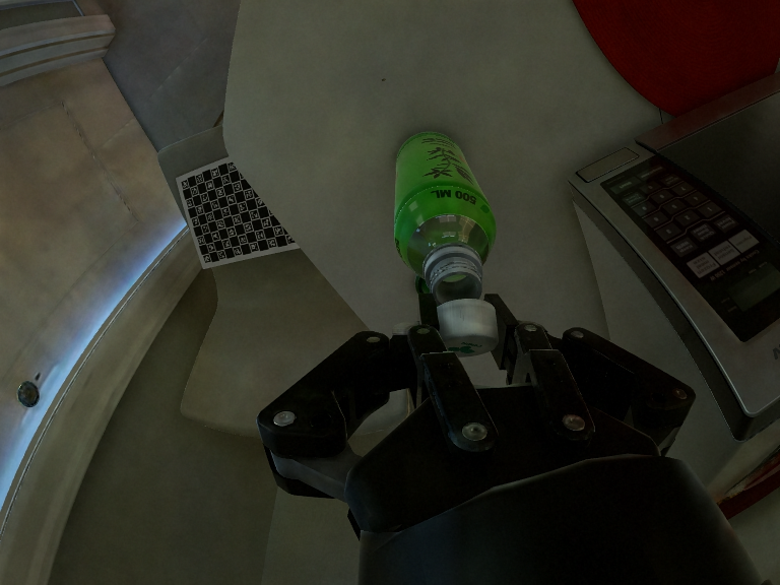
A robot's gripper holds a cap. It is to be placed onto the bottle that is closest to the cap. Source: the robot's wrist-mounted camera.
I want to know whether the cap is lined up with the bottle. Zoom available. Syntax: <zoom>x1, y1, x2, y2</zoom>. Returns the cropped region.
<zoom>400, 230, 520, 350</zoom>
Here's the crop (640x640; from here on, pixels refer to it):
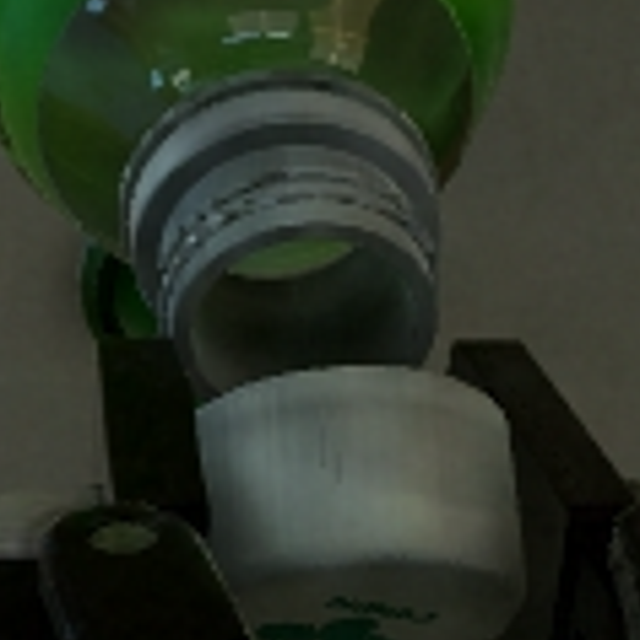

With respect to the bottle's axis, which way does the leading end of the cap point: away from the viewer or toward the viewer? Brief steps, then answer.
If it were straight, the cap would be seen about 44° from end-on
It's seen about 65° from end-on
Its rear end leans 65 - 44 = 21° away from the viewer, so its leading end points toward the viewer
Final answer: Toward
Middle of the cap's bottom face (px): x=337, y=439
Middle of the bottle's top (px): x=305, y=331
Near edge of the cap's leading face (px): x=316, y=361
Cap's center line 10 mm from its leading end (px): x=345, y=546
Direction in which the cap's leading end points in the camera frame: [0.02, -0.88, 0.48]
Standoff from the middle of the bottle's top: 15.0 mm
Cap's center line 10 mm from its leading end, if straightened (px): x=352, y=521
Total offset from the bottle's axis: 1.0 mm
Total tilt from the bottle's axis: 22 degrees
